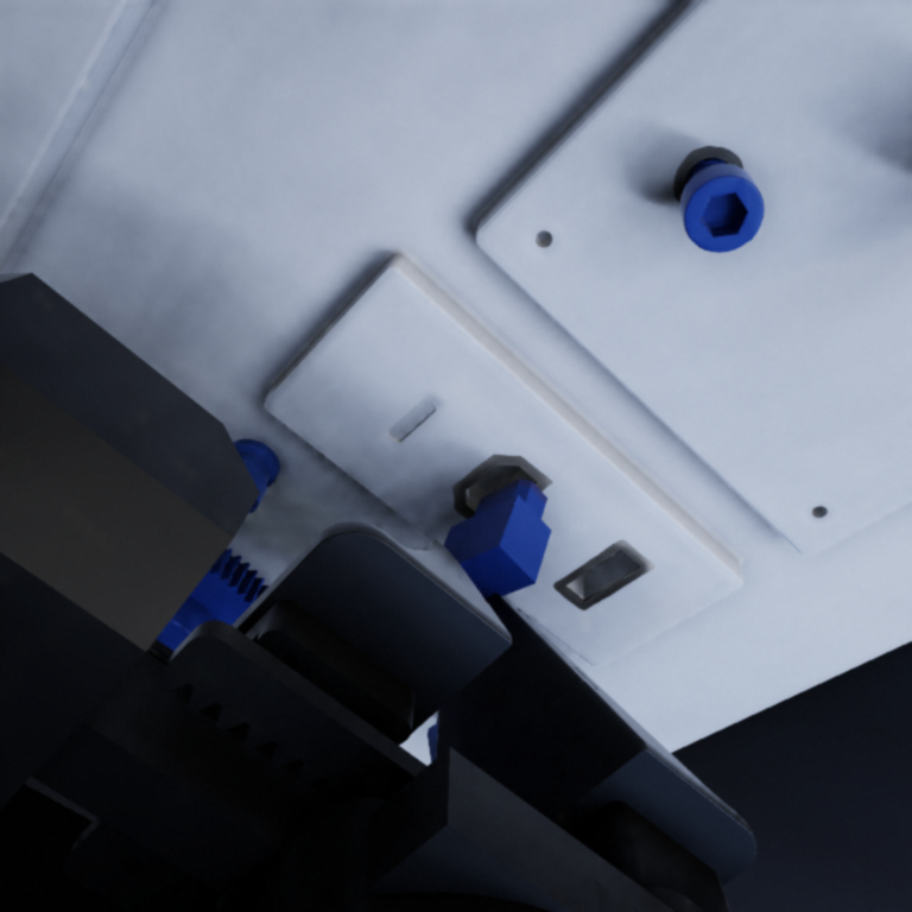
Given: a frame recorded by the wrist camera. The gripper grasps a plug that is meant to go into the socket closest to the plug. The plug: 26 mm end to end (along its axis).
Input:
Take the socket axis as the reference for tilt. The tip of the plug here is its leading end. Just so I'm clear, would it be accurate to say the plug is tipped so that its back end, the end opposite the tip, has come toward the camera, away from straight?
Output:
No
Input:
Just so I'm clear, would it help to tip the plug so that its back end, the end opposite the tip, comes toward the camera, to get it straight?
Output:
Yes
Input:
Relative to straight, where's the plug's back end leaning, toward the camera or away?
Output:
It's leaning away from the camera.
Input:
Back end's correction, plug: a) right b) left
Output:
a
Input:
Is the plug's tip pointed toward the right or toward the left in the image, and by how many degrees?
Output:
Toward the right, 7.9°
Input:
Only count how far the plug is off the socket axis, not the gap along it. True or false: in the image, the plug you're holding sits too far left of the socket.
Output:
False
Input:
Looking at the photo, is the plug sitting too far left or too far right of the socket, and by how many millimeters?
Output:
Too far right, 4 mm
